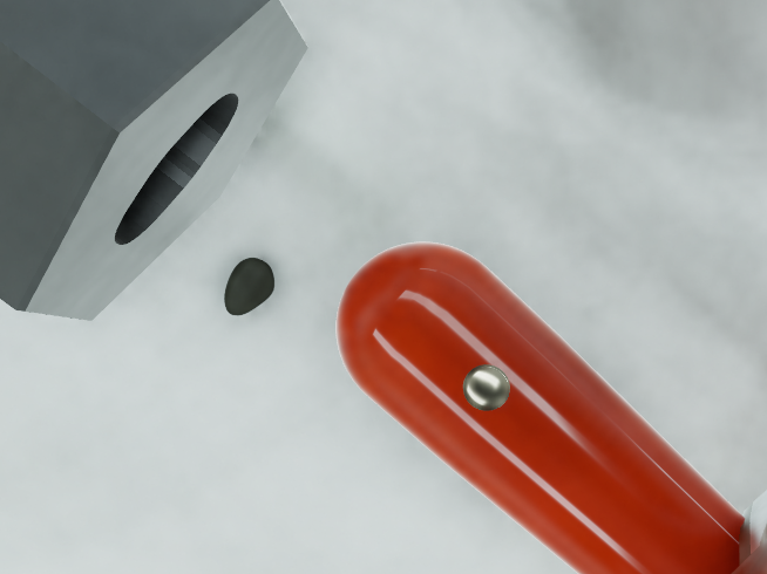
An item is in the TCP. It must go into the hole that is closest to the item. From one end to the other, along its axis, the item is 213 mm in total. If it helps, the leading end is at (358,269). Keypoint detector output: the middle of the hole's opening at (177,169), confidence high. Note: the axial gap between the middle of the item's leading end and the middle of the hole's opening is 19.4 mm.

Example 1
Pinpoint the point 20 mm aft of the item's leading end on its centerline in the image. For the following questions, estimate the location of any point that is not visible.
(510,406)
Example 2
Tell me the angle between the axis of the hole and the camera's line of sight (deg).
76.0
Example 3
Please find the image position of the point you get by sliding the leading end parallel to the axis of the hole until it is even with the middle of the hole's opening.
(193,140)
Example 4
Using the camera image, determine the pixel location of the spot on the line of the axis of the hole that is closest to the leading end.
(341,295)
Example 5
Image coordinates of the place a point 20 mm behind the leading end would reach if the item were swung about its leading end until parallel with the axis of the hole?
(521,395)
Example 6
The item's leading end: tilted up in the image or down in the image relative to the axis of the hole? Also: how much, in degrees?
4.3 degrees up
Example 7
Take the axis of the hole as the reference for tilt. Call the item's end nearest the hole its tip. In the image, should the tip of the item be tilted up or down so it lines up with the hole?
down
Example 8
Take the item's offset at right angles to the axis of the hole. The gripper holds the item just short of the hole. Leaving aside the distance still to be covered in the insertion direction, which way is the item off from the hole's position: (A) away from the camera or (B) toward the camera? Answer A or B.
B
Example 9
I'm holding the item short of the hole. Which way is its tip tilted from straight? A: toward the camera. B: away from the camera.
A
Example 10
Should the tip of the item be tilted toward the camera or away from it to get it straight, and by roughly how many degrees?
Away from the camera, 5.5°
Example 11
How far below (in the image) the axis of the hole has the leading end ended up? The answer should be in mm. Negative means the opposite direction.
-3.1
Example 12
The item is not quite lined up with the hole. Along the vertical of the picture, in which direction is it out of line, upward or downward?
Upward
